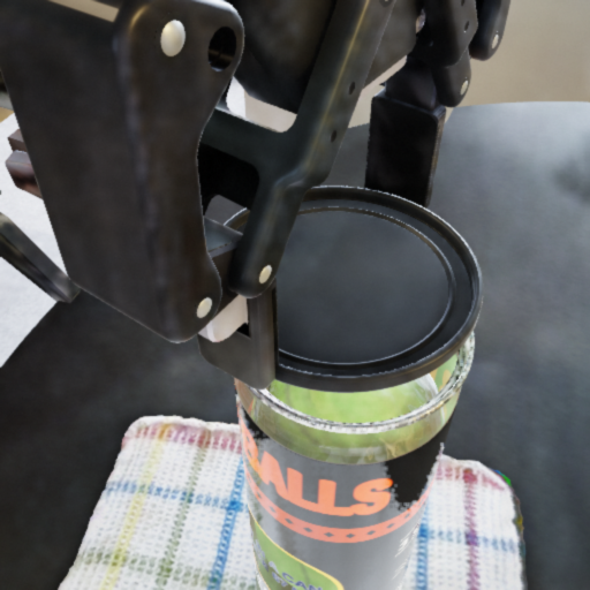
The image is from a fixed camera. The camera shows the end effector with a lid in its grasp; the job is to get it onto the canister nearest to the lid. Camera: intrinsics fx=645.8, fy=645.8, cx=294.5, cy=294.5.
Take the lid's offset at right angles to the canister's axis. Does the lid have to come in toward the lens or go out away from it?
in
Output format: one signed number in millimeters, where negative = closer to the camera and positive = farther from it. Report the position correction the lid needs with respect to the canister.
-3.6
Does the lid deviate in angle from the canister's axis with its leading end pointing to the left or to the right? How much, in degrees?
0°
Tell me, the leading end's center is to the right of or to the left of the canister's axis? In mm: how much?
4.3 mm left
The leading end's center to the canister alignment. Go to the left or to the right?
right
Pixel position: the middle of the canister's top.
(349, 324)
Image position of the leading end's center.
(338, 281)
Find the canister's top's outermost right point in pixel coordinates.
(475, 334)
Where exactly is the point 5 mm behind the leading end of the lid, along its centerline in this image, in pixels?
(339, 269)
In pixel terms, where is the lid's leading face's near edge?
(328, 394)
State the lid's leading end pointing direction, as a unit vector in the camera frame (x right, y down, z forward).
[0.00, 0.71, 0.71]
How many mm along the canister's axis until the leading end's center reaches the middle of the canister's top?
14.1 mm
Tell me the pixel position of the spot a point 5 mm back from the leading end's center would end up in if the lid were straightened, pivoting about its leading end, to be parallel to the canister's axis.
(339, 269)
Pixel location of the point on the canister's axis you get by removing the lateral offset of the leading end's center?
(352, 291)
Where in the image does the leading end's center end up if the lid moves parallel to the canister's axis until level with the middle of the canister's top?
(336, 314)
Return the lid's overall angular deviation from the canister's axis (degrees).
0
